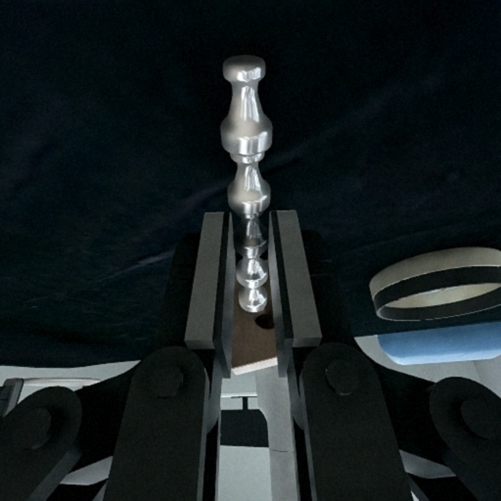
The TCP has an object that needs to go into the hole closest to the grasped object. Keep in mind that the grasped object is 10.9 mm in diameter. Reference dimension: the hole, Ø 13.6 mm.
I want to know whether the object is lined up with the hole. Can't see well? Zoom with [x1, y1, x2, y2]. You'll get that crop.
[180, 210, 330, 360]
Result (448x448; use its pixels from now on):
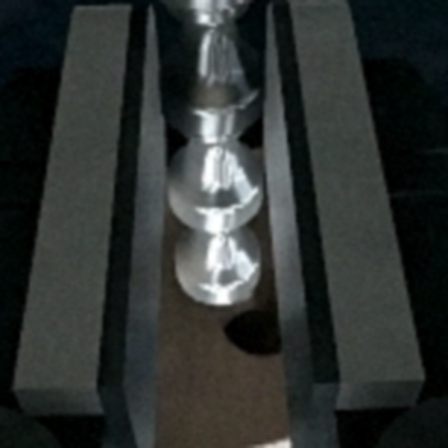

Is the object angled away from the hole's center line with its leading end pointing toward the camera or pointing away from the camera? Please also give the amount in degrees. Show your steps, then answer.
Leading end at (218, 269)
30 mm back along its center line: (212, 115)
If it were straight, that would be at (217, 175)
The difference has a component of 63.3 px away from the camera
At about 8.8 px/mm, that's 63.3 / 8.8 = 7.2 mm
Its back end leans asin(7.2 / 30) = 14° that way, so its leading end points toward the camera
Final answer: toward, 14 degrees

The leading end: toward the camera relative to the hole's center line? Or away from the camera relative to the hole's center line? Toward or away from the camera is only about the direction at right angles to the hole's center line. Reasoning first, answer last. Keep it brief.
Leading end at (218, 269), hole at (262, 311)
Gap along the axis ≈ 21.4 mm
Pushed straight in, it lands at (219, 312)
Its miss has a component of 4.8 px toward the camera
Scale that way ≈ 6.44 px/mm
Offset = 4.8 / 6.44 = 0.7 mm
Final answer: toward

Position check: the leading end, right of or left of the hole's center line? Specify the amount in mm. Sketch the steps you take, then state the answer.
Leading end at (218, 269), hole at (262, 311)
Gap along the axis ≈ 21.4 mm
Pushed straight in, it lands at (219, 312)
Its miss has a component of 43.0 px left
Scale that way ≈ 6.52 px/mm
Offset = 43.0 / 6.52 = 6.6 mm
Final answer: left, 6.6 mm

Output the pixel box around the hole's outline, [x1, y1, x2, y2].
[218, 268, 306, 355]

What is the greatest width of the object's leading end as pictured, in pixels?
84 px

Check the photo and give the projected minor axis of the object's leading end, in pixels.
72 px

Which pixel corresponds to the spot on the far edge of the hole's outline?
(264, 268)

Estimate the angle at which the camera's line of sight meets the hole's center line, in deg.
15 degrees

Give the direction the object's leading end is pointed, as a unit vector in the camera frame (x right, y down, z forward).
[0.03, 0.67, 0.75]
